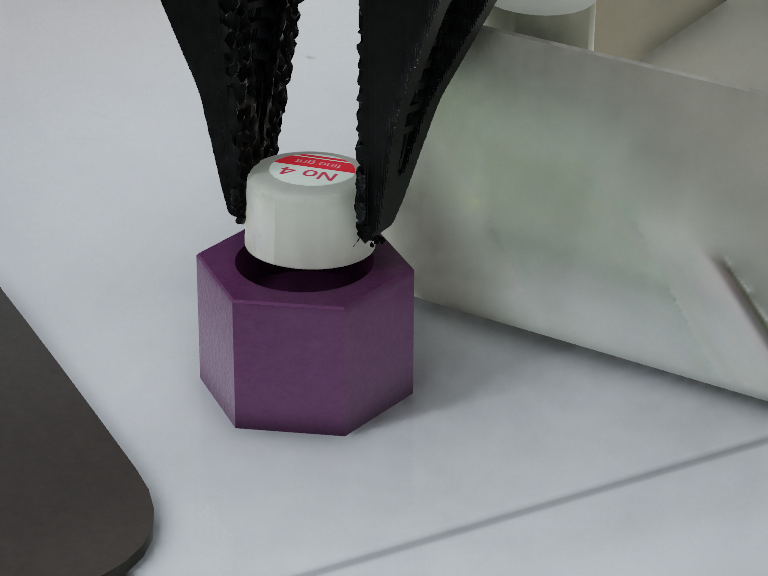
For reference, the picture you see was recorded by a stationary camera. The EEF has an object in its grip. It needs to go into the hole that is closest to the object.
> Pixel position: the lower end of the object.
(310, 244)
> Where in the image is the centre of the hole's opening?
(304, 260)
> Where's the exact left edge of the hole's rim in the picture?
(234, 261)
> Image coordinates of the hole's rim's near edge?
(304, 292)
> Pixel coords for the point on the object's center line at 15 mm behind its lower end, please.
(311, 184)
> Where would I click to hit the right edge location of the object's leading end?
(375, 245)
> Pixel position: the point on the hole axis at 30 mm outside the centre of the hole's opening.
(303, 141)
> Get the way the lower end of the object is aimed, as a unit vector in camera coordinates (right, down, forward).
[-0.03, 0.92, 0.40]
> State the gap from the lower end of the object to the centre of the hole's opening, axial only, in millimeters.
3 mm
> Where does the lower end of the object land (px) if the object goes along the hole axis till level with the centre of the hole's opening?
(310, 254)
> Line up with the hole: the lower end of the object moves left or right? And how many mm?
left, 1 mm
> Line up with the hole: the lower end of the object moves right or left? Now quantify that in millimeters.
left, 1 mm
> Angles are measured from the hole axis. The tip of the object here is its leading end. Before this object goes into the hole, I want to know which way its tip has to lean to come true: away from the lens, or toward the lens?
Away from the lens
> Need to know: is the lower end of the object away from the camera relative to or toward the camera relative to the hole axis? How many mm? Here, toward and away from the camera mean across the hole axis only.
away, 3 mm
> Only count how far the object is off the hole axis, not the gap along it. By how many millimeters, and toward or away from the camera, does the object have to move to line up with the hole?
3 mm toward the camera.
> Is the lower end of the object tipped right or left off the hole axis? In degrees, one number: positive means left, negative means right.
+1
